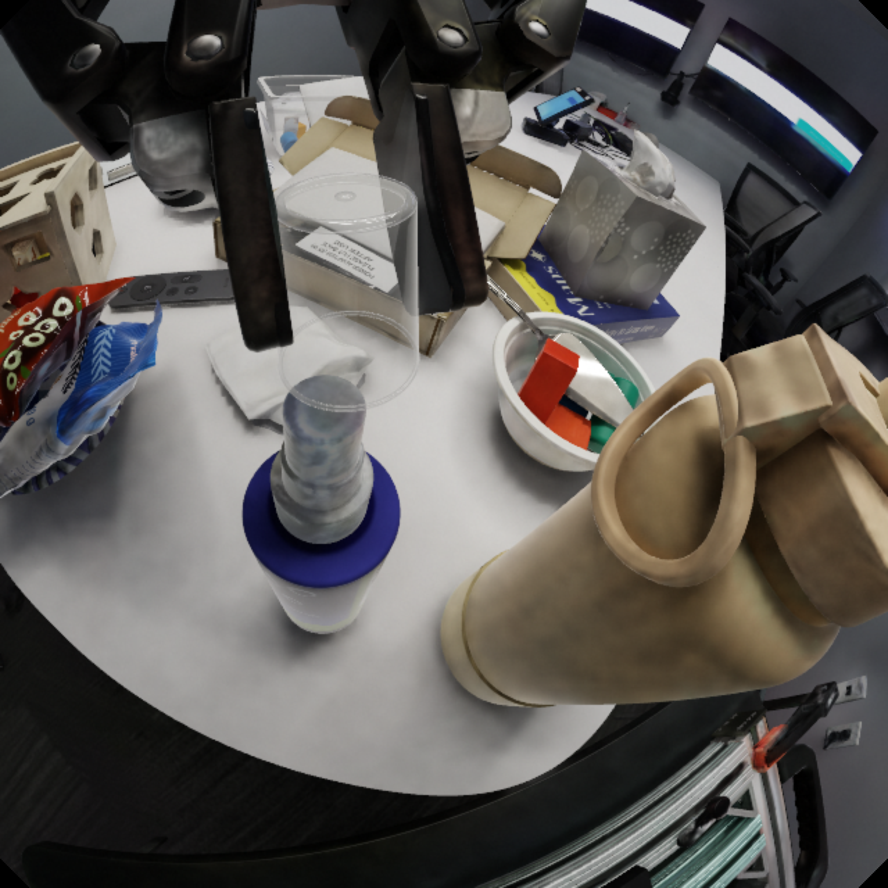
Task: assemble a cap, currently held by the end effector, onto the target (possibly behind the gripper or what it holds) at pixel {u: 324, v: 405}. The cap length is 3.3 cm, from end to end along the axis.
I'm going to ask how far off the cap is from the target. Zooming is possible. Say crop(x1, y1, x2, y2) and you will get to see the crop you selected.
crop(170, 160, 510, 500)
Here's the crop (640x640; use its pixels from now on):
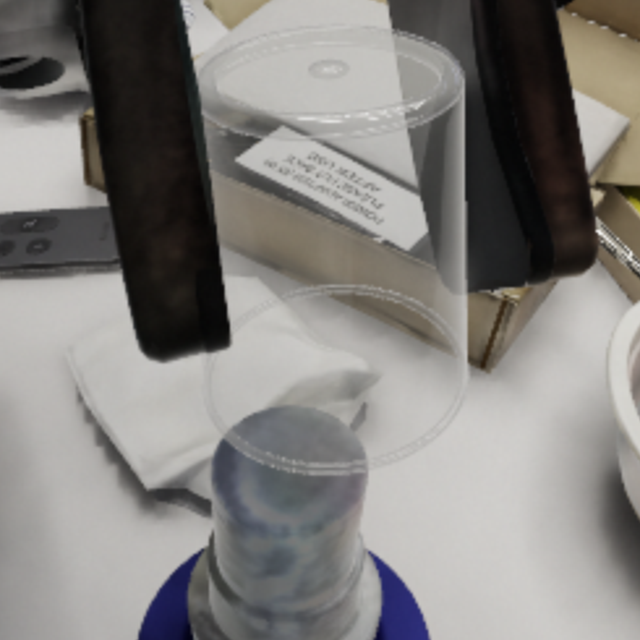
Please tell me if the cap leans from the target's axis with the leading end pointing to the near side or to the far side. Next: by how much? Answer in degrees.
3° to the near side
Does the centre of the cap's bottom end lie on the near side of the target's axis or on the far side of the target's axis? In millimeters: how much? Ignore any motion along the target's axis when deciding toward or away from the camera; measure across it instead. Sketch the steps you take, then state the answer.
Leading end at (335, 372), target at (289, 463)
Gap along the axis ≈ 10.0 mm
Pushed straight on, it lands at (327, 433)
Its miss has a component of 33.4 px to the far side
Scale that way ≈ 7.2 px/mm
Offset = 33.4 / 7.2 = 4.6 mm
Answer: 4.6 mm to the far side
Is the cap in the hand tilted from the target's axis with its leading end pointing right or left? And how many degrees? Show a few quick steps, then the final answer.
Leading end at (335, 372)
30 mm back along its center line: (328, 100)
If it were straight, that would be at (375, 110)
The difference has a component of 48.3 px left
At about 12.91 px/mm, that's 48.3 / 12.91 = 3.7 mm
Its upper end leans asin(3.7 / 30) = 7° that way, so its leading end points right
Answer: 7° right
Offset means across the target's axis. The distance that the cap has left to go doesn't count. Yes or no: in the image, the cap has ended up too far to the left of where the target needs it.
No
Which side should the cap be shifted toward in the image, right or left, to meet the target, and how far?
Left, 4.0 mm
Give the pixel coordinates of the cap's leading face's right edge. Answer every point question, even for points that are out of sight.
(468, 372)
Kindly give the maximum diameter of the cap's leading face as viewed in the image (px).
266
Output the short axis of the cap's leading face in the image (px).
186
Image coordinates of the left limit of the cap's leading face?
(204, 374)
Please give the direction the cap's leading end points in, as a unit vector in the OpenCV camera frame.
[-0.13, 0.56, 0.82]
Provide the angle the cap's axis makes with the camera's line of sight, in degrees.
46
